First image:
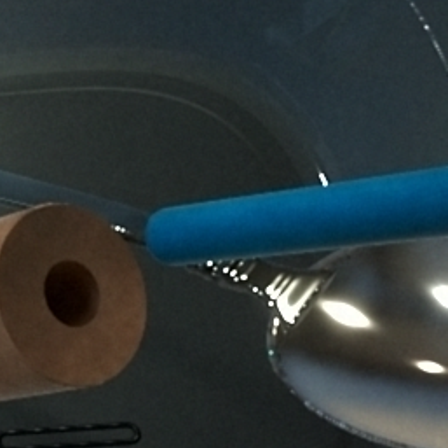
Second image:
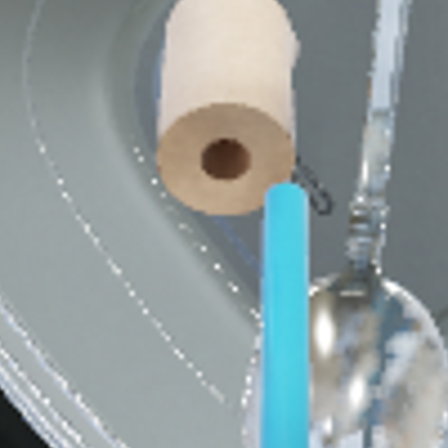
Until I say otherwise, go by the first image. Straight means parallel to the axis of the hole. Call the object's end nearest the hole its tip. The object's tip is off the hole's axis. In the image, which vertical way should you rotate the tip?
Down

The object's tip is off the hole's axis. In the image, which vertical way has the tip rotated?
Up

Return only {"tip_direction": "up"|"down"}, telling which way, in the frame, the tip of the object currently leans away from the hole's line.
{"tip_direction": "up"}

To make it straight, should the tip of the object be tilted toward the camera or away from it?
The tip should be tilted 2° away from the camera.

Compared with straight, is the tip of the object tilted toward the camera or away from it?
The tip is tilted 2° toward the camera.

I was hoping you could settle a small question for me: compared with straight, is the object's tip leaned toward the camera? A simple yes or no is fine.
Yes

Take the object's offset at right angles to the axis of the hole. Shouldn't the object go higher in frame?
No

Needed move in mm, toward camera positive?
9 mm

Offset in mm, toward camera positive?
-9 mm

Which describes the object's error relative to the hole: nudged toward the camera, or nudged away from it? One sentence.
It's nudged away from the camera.
